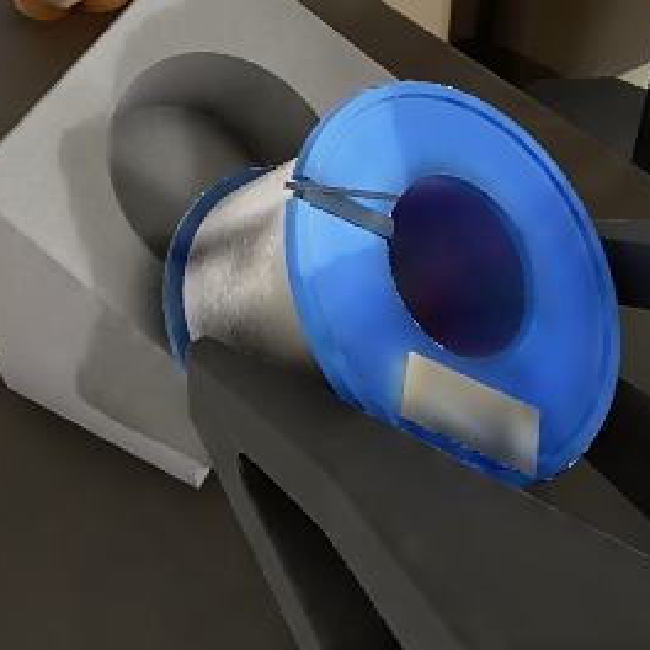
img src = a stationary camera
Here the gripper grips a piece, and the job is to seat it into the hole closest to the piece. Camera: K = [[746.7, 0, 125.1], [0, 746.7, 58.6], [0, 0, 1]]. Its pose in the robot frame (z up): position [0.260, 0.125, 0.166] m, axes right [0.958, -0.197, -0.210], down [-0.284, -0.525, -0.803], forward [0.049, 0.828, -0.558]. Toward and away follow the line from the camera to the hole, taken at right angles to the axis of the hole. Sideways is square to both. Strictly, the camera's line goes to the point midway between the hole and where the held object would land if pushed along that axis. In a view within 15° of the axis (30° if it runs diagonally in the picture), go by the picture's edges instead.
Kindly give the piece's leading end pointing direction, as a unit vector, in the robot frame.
[-0.40, 0.56, -0.72]

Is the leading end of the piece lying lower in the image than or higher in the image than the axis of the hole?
lower

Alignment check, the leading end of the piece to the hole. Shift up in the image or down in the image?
up

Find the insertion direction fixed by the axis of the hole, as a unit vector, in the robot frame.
[-0.39, 0.48, -0.78]

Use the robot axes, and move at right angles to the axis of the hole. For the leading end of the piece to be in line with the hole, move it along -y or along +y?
+y
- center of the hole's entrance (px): (231, 164)
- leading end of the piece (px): (289, 303)
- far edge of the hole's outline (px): (317, 114)
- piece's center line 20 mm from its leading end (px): (360, 287)
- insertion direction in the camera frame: [-0.31, 0.49, 0.82]
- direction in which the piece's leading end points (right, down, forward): [-0.34, 0.40, 0.85]
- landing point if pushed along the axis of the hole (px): (281, 307)
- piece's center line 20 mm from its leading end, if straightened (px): (354, 274)
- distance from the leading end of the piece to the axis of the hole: 26.9 mm
